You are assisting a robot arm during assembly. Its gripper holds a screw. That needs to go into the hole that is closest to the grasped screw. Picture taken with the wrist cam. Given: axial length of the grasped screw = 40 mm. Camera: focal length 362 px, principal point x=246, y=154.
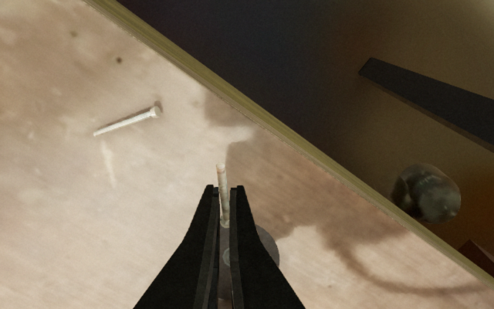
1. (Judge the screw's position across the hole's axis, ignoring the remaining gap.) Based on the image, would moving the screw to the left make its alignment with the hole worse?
Yes
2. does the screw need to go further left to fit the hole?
no
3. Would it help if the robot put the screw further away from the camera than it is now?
No
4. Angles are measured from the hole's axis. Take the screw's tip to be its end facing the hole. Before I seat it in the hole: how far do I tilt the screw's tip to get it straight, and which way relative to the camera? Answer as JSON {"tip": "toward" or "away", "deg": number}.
{"tip": "toward", "deg": 2}
